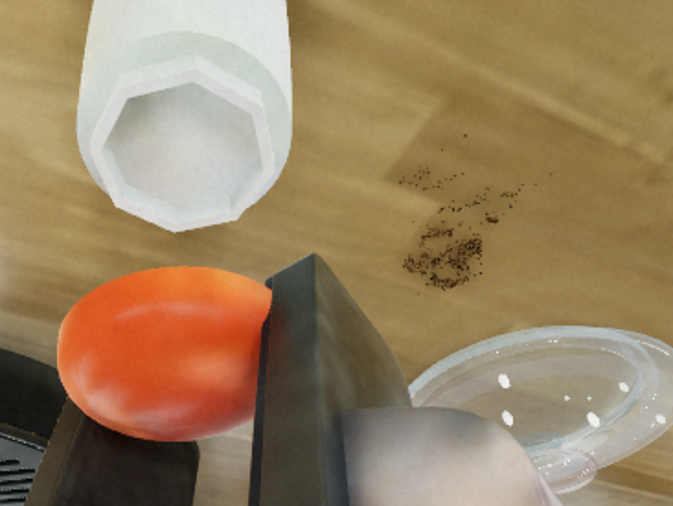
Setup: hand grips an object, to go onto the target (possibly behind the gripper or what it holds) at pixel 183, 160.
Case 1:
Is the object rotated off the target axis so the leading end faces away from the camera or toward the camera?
Toward

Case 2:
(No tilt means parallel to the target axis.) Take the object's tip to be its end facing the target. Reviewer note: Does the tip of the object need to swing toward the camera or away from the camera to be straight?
The tip needs to swing 4° away from the camera.

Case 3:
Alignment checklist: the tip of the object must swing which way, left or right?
right

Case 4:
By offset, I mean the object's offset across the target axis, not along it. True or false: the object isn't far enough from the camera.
False

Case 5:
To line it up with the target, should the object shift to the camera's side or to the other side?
the camera's side

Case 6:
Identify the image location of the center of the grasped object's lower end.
(177, 343)

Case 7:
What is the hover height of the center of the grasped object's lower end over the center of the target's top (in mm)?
18 mm

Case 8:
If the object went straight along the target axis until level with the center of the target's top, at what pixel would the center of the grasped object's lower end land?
(182, 246)

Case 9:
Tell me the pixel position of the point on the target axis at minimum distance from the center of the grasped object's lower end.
(178, 256)
